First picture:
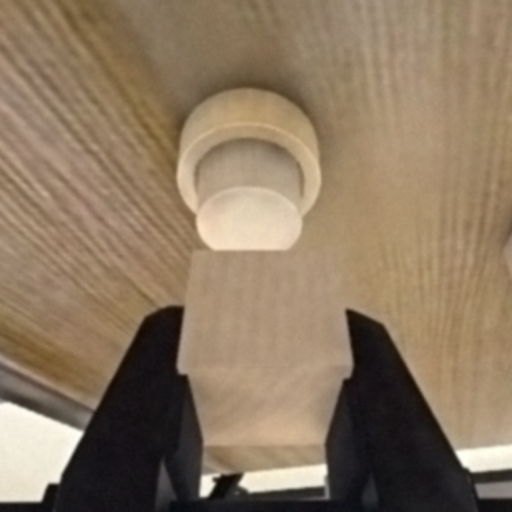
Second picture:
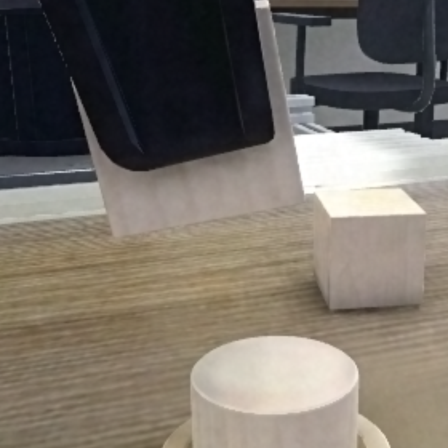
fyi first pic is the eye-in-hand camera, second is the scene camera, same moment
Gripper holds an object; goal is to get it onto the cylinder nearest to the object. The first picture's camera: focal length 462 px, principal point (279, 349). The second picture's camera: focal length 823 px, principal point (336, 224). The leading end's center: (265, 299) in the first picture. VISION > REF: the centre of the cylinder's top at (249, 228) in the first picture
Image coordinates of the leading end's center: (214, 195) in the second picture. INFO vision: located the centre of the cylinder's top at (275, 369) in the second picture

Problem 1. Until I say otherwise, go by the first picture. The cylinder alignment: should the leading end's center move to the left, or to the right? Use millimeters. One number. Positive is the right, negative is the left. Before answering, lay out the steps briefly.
Leading end at (265, 299), cylinder at (249, 228)
Gap along the axis ≈ 30.3 mm
Pushed straight on, it lands at (263, 202)
Its miss has a component of 14.2 px to the right
Scale that way ≈ 3.73 px/mm
Offset = 14.2 / 3.73 = 3.8 mm
Final answer: -3.8
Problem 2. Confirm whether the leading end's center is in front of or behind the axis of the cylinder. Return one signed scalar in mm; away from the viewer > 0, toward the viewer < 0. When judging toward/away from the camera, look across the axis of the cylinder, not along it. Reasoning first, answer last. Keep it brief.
The first picture: leading end at (265, 299), cylinder at (249, 228)
The second picture: leading end at (214, 195), cylinder at (275, 369)
Let g be the gap along the axis, d the offset away from the first picture's camera, and s the offset to the right in the first picture
s ≈ 3.8 mm
In the first picture it looks 15.7 mm out along the axis: 0.74 g + 0.67 d - 0.01 s = 15.7
In the second picture it looks -9.9 mm across the axis (right is positive): 1.0 d = -9.9
Solving: g = 30.2 mm, d = -9.9 mm
Final answer: -9.9
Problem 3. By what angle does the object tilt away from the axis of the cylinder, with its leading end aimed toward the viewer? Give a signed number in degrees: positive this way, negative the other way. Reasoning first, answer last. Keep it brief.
If it were straight, the object would be seen about 56° from end-on
It's seen about 46° from end-on
Its rear end leans 56 - 46 = 10° toward the viewer, so its leading end points away from the viewer
Final answer: -10
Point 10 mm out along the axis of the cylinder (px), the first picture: (249, 257)
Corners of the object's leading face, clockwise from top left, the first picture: (192, 249), (336, 249), (322, 340), (207, 340)
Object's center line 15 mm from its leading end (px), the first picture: (265, 351)
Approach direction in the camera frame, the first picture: [-0.03, -0.89, 0.46]
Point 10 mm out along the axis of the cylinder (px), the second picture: (274, 316)
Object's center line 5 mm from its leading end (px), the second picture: (208, 167)
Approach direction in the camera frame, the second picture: [-0.02, 0.96, 0.29]
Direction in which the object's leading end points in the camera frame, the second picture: [0.16, 0.94, 0.31]
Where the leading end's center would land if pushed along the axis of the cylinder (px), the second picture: (219, 360)
